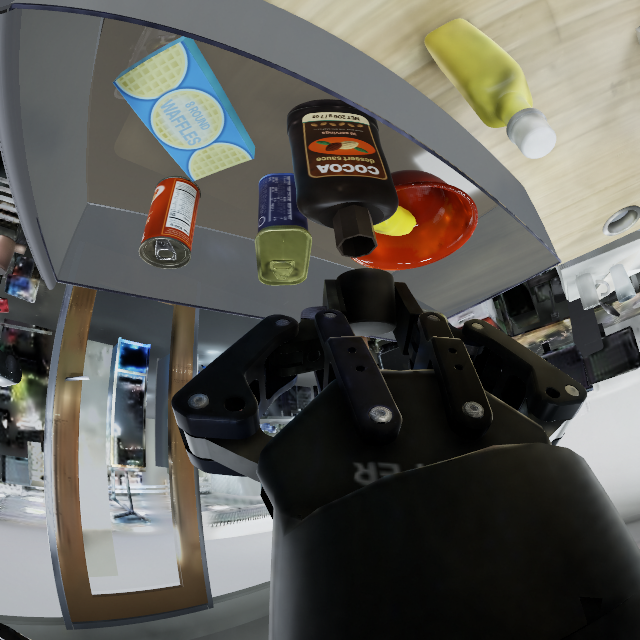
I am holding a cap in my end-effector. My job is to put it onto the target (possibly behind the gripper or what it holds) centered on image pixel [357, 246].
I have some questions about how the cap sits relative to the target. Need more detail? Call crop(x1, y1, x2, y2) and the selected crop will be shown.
crop(200, 190, 430, 420)
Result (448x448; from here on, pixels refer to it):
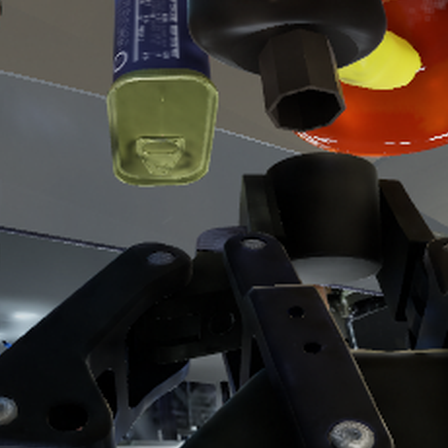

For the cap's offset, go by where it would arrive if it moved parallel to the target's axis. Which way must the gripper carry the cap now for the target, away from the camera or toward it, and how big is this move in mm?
Away from the camera, 16.0 mm.

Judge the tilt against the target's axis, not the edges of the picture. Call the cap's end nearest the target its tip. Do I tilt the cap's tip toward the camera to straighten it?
No.

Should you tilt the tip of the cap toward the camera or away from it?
away

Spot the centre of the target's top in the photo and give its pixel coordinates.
(306, 110)

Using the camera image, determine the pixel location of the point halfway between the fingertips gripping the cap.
(317, 210)

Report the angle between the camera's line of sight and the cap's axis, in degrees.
67

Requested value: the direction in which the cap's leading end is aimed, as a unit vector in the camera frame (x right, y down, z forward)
[0.01, -0.96, 0.28]

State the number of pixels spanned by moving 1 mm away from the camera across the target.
1.8

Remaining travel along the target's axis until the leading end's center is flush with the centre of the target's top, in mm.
32.4 mm

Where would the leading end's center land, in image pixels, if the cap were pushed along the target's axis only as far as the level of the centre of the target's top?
(303, 79)
